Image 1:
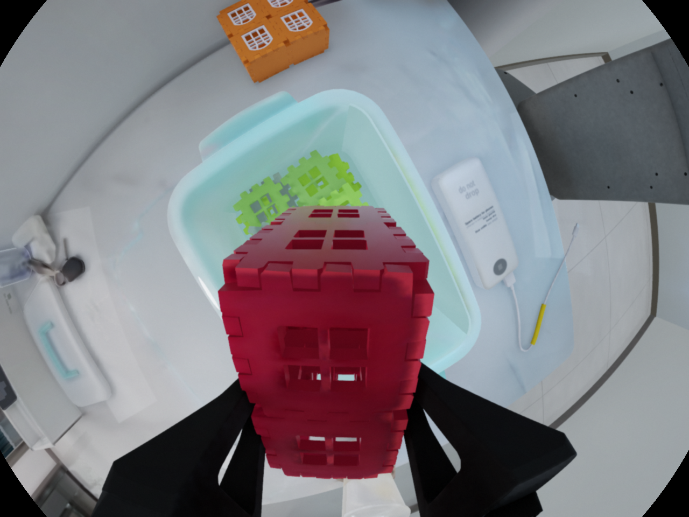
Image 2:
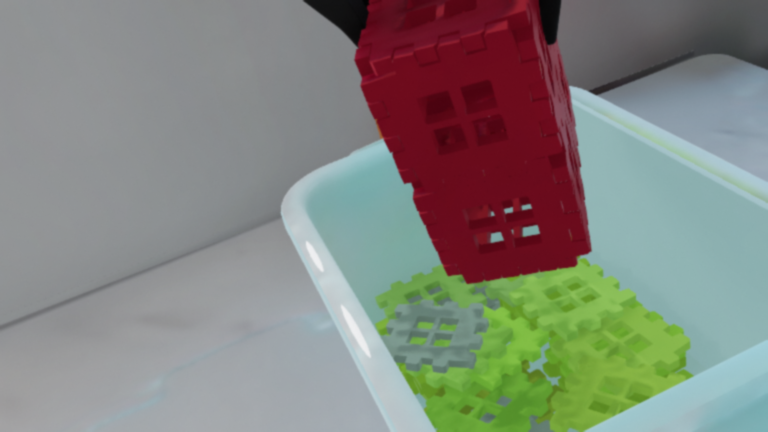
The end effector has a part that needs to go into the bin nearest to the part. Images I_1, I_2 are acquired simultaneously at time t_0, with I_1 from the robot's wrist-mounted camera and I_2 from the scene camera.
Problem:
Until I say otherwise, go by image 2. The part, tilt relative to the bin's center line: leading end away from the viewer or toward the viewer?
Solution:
Away
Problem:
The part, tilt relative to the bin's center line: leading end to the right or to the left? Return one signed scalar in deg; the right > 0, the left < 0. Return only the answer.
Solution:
6.1
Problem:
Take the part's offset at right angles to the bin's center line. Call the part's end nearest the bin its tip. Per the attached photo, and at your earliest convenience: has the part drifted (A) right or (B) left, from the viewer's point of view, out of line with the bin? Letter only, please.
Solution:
A
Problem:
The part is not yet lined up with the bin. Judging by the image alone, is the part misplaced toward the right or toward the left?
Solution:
Toward the right
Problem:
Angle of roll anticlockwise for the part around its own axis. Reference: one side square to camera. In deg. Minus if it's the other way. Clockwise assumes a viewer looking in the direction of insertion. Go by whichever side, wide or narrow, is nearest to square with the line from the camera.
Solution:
-10.6
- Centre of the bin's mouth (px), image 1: (333, 279)
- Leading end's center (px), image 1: (337, 285)
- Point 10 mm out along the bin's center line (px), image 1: (334, 283)
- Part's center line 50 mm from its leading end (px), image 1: (333, 329)
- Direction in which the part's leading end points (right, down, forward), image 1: [0.01, -0.33, 0.94]
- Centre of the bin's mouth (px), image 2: (520, 219)
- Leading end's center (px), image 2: (517, 186)
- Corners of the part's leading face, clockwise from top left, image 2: (460, 127), (572, 101), (593, 264), (452, 287)
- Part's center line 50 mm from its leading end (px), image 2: (485, 89)
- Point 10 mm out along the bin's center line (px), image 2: (516, 199)
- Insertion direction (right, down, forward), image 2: [0.25, 0.82, 0.52]
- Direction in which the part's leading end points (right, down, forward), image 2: [0.35, 0.70, 0.62]
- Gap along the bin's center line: 16.5 mm
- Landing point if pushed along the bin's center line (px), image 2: (523, 218)
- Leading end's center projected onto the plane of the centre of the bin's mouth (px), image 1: (335, 278)
